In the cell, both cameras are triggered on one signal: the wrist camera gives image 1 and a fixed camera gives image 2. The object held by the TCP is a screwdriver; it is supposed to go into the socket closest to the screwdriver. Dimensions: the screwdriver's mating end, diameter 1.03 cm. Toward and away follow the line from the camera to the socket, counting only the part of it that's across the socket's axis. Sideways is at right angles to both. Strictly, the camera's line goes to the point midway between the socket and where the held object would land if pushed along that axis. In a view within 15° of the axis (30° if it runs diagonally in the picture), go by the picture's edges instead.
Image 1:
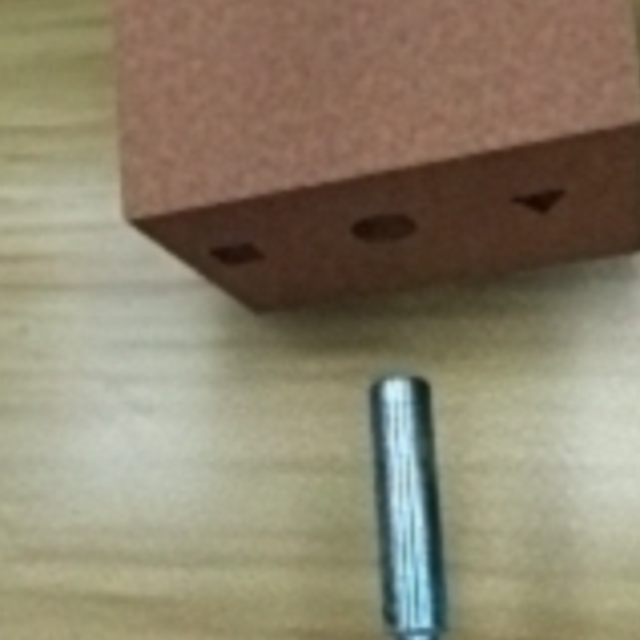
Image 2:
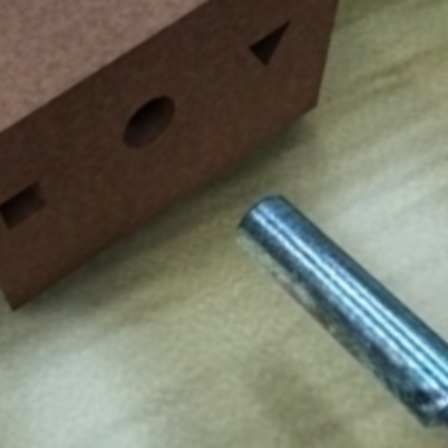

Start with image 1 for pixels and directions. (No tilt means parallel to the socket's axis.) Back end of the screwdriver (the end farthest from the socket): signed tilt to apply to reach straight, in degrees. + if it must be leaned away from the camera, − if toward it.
5°
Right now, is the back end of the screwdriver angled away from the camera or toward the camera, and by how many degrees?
Toward the camera, 5 degrees
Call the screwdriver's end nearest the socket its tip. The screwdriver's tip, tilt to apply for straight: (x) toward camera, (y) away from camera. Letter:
x
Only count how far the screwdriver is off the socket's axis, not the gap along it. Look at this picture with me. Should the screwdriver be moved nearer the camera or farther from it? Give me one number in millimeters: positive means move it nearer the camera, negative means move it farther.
-3 mm
